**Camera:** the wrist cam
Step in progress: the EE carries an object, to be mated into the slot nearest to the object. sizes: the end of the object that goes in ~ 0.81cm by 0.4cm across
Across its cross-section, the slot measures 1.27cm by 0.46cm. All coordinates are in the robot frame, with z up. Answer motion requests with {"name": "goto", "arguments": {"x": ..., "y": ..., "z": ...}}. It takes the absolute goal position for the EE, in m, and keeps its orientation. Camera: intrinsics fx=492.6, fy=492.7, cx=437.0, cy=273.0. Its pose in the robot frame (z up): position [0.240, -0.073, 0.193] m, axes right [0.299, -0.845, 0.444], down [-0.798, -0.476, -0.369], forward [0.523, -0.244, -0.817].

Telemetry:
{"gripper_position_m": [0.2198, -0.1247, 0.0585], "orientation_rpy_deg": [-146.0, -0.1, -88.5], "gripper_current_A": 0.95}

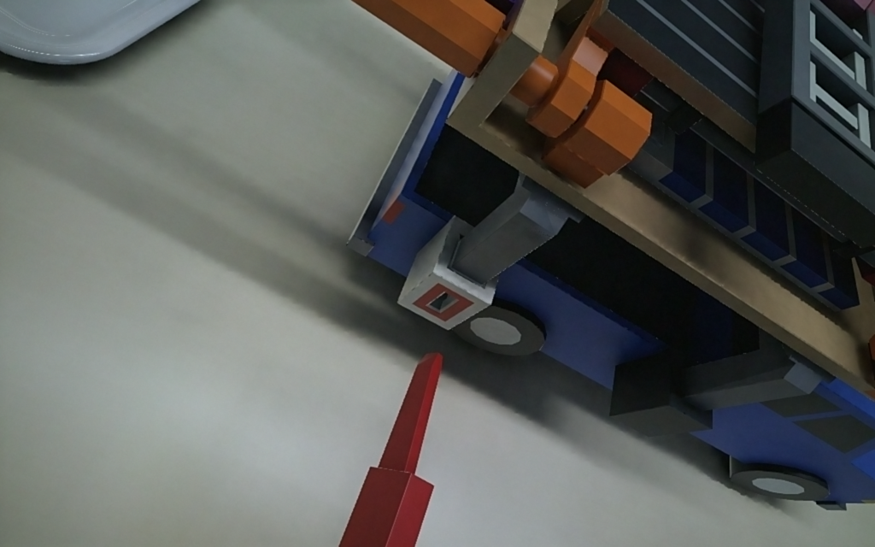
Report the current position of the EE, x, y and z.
[0.2198, -0.1247, 0.0585]

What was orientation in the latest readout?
[-146.0, -0.1, -88.5]

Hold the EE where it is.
{"name": "goto", "arguments": {"x": 0.2198, "y": -0.1247, "z": 0.0585}}
